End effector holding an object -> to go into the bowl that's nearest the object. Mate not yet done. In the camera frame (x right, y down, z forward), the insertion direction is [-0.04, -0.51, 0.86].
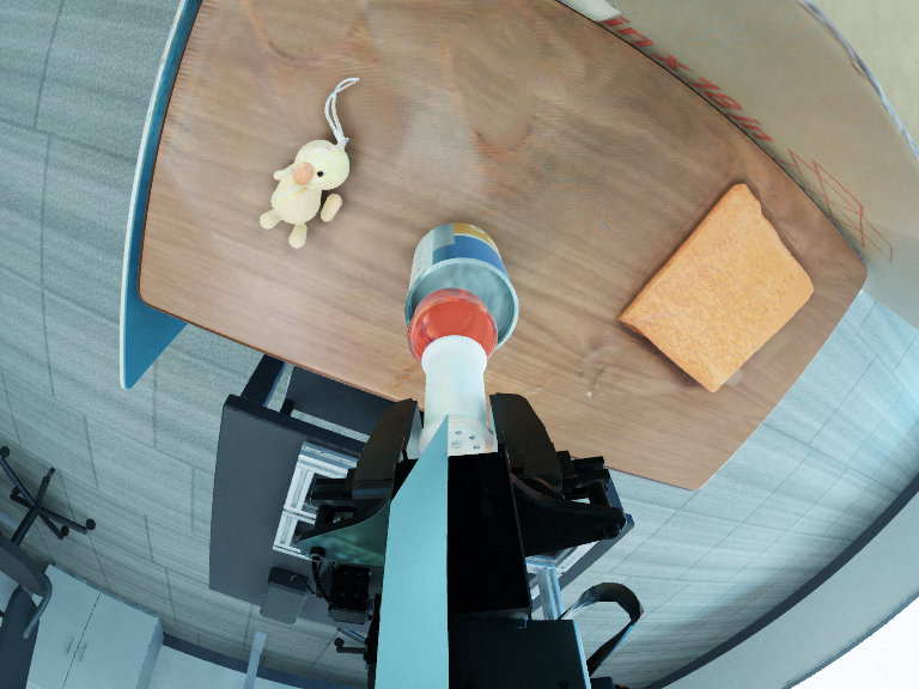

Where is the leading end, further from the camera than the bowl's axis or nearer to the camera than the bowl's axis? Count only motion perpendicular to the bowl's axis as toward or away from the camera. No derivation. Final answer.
nearer
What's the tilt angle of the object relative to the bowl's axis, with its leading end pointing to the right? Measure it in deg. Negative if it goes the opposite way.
1.3
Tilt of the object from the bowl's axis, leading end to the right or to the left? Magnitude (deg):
right, 1.3°
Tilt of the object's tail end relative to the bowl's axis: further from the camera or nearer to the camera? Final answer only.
further
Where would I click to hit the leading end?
(454,360)
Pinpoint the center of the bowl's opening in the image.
(452,338)
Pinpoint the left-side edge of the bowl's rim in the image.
(411,341)
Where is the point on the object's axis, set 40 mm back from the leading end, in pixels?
(455,428)
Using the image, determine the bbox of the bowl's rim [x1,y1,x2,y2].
[411, 301, 493, 372]
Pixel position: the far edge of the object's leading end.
(455,383)
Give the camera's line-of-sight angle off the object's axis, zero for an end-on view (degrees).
41.1°
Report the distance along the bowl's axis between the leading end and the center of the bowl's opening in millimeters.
29.7 mm
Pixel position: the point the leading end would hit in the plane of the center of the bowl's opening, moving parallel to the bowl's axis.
(452,329)
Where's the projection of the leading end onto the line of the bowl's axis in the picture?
(454,371)
